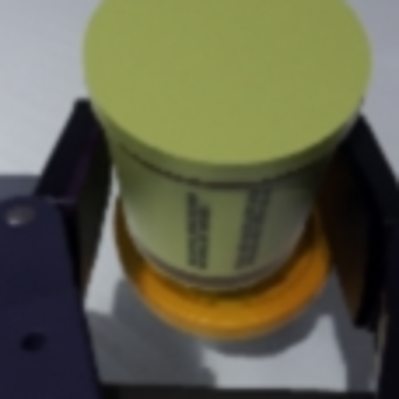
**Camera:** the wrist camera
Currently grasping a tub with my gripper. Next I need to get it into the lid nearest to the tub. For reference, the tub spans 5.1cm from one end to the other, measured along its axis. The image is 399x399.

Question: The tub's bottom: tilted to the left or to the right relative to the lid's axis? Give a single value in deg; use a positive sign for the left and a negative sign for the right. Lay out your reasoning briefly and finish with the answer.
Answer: Bottom at [213, 208]
50 mm back along its center line: [222, 49]
If it were straight, that would be at [217, 57]
The difference has a component of 5.1 px to the right
At about 6.22 px/mm, that's 5.1 / 6.22 = 0.8 mm
Its top leans asin(0.8 / 50) = 1° that way, so its bottom points to the left
Answer: 1
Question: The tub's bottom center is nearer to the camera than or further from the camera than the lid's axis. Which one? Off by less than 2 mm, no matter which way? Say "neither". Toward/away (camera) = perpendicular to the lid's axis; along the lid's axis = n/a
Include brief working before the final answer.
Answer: Bottom at [213, 208], lid at [225, 213]
Gap along the axis ≈ 8.2 mm
Pushed straight in, it lands at [213, 226]
Its miss has a component of 13.2 px nearer to the camera
Scale that way ≈ 4.09 px/mm
Offset = 13.2 / 4.09 = 3.2 mm
Answer: nearer
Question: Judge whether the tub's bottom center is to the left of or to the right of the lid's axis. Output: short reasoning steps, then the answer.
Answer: Bottom at [213, 208], lid at [225, 213]
Gap along the axis ≈ 8.2 mm
Pushed straight in, it lands at [213, 226]
Its miss has a component of 11.3 px to the left
Scale that way ≈ 4.51 px/mm
Offset = 11.3 / 4.51 = 2.5 mm
Answer: left
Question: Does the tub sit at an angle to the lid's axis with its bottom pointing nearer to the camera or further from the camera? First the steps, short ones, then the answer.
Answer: If it were straight, the tub would be seen about 28° from end-on
It's seen about 30° from end-on
Its top leans 30 - 28 = 2° further from the camera, so its bottom points nearer to the camera
Answer: nearer
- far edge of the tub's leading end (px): [216, 136]
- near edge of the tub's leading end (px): [210, 293]
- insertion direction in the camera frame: [0.05, 0.66, 0.75]
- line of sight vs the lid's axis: 28°
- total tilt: 2°
